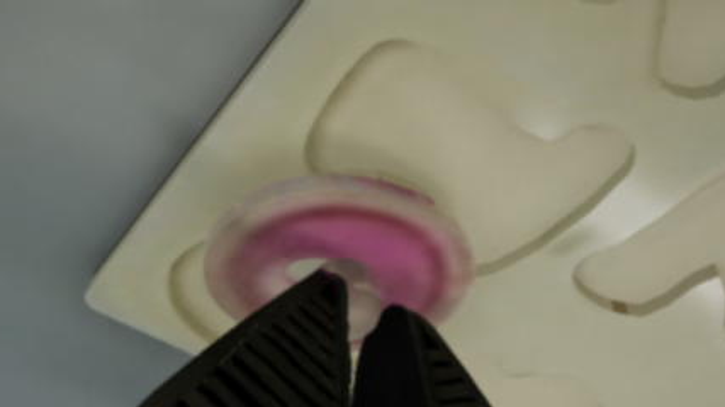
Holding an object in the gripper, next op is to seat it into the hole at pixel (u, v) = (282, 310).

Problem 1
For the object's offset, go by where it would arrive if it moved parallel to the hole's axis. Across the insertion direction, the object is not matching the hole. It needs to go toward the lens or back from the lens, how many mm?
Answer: Back from the lens, 24.1 mm.
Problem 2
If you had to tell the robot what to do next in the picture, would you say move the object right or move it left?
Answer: I'd say move it left.
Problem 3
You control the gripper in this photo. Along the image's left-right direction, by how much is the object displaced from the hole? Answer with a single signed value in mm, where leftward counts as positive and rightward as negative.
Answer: -8.8 mm
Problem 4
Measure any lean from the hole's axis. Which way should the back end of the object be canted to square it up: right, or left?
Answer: It should be canted left.
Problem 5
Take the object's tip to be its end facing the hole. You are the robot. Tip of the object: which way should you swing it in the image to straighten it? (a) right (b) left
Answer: a
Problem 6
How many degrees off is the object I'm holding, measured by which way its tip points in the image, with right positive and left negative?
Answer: -10°
